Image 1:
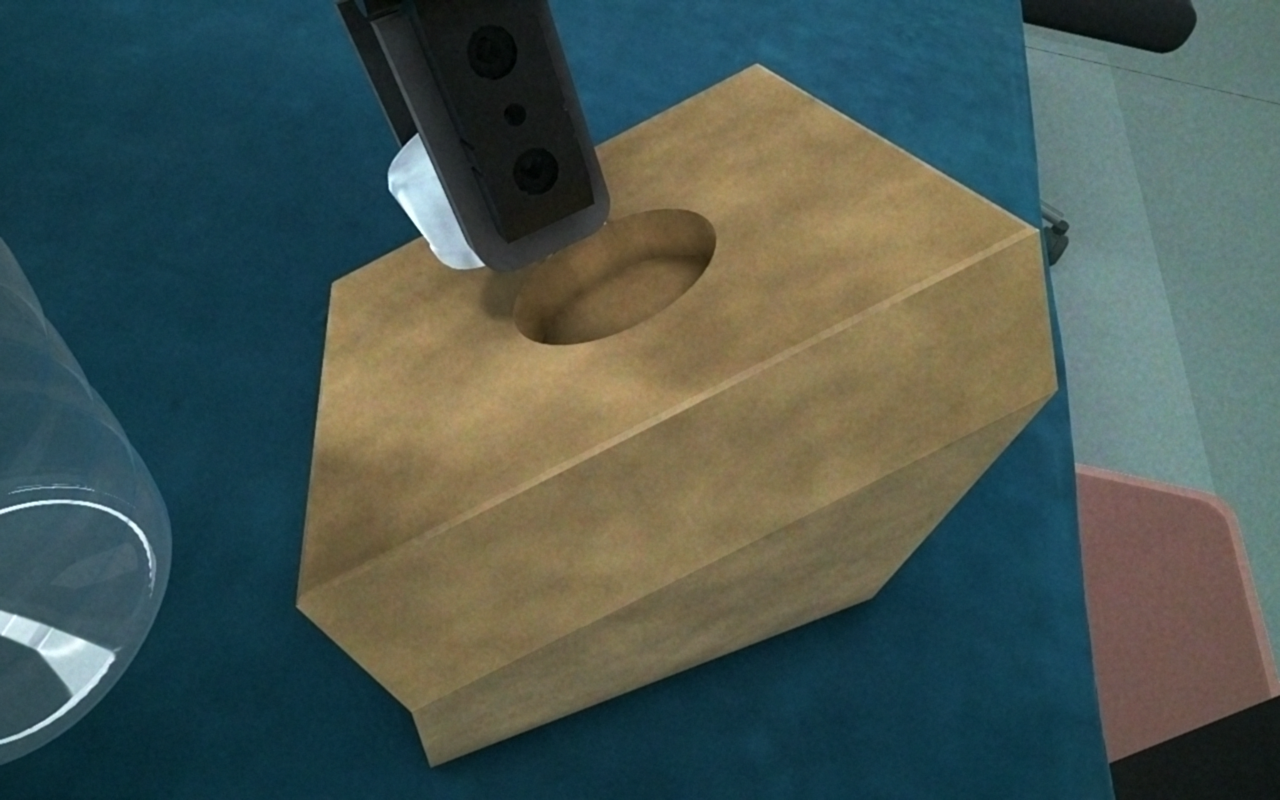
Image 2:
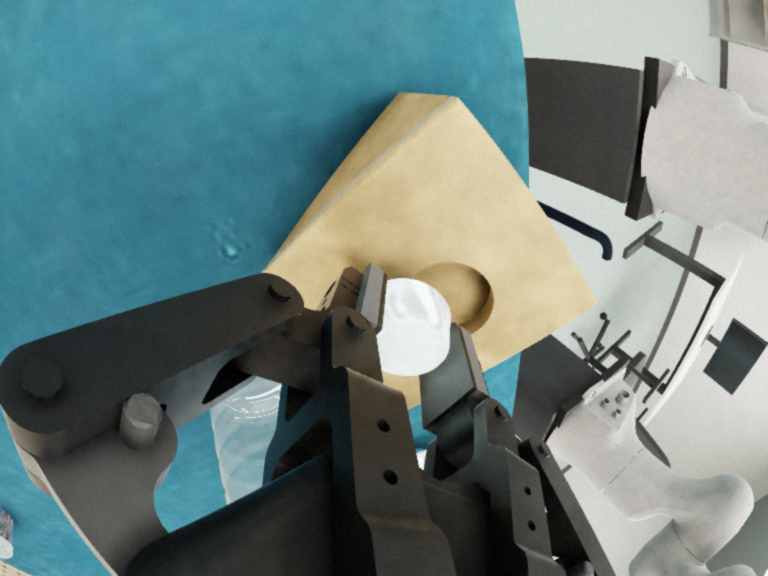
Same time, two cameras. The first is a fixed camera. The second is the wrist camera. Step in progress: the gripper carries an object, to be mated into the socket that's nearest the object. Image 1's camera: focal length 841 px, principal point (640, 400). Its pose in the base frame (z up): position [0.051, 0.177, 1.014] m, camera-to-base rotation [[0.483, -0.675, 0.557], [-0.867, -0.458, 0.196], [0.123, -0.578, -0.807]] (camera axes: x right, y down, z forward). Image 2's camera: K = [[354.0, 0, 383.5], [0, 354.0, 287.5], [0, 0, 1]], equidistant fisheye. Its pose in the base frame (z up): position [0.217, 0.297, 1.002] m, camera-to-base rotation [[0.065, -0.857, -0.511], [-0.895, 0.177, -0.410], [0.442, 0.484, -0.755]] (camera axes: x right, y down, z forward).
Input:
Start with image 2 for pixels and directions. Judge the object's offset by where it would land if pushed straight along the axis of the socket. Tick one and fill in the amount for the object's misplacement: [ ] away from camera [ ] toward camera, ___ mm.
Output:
Toward camera, 3.8 mm
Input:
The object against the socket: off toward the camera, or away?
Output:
toward the camera
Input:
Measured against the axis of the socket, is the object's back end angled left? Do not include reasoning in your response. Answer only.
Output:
Yes
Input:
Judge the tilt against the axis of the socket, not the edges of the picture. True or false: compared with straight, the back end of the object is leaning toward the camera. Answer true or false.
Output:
false
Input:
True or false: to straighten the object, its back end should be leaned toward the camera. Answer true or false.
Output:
true
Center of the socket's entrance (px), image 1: (611, 272)
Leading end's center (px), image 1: (517, 209)
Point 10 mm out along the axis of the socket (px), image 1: (587, 223)
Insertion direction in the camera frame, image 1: [0.38, 0.71, 0.59]
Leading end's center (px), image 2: (406, 314)
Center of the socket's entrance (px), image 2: (447, 304)
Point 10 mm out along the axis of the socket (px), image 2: (448, 319)
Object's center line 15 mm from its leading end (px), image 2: (400, 343)
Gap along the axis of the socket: 12.5 mm
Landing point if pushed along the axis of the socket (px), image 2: (408, 295)
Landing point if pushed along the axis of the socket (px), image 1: (549, 267)
